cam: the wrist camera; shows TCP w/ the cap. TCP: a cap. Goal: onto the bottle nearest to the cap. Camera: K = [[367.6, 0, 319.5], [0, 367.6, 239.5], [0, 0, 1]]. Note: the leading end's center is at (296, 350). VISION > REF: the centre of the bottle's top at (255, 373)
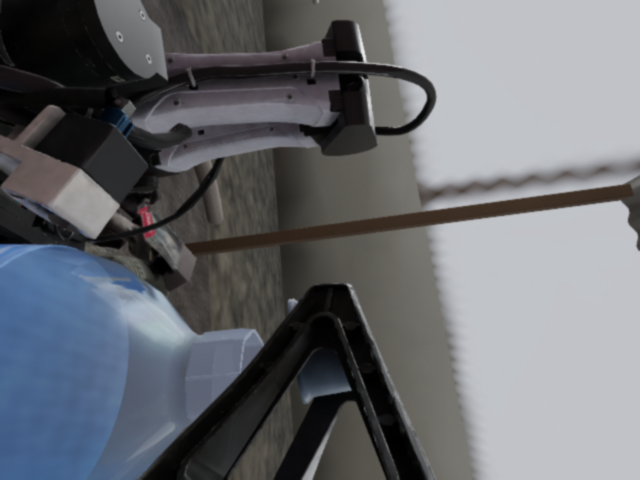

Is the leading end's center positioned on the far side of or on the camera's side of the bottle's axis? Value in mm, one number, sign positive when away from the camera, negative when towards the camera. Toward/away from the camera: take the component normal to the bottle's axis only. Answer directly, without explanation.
7.3
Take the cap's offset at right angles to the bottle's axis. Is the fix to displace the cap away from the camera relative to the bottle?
No
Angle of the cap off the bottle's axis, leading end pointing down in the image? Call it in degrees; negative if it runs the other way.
3.9
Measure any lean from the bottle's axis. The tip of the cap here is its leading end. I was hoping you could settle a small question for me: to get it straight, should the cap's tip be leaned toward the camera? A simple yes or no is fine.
No
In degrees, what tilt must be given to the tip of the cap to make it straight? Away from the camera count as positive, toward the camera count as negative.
+6.2°
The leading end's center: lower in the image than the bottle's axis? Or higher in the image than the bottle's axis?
Higher
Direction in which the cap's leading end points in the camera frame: [-0.99, 0.16, -0.03]
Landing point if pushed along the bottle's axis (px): (261, 353)
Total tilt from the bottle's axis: 7.3°
